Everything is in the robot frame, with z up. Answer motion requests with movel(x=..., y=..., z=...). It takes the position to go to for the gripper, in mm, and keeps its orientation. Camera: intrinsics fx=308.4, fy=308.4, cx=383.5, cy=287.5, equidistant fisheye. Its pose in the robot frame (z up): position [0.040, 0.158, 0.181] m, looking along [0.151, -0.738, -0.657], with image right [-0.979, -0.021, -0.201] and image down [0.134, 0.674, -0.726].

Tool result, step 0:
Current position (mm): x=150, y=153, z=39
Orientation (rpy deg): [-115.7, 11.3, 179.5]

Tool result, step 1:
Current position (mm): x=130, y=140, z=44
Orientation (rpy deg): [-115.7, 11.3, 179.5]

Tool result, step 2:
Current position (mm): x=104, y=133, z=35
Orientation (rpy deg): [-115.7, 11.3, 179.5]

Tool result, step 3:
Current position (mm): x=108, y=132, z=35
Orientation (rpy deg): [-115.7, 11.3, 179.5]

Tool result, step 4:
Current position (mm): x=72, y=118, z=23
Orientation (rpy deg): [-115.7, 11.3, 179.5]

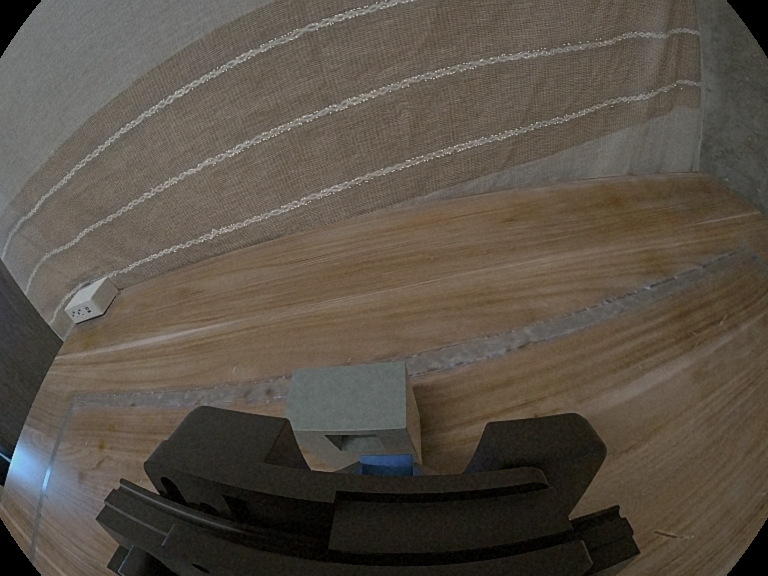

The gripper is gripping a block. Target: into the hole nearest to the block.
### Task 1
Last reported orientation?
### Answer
[-115.7, 11.3, 179.5]

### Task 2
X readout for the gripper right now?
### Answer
72 mm
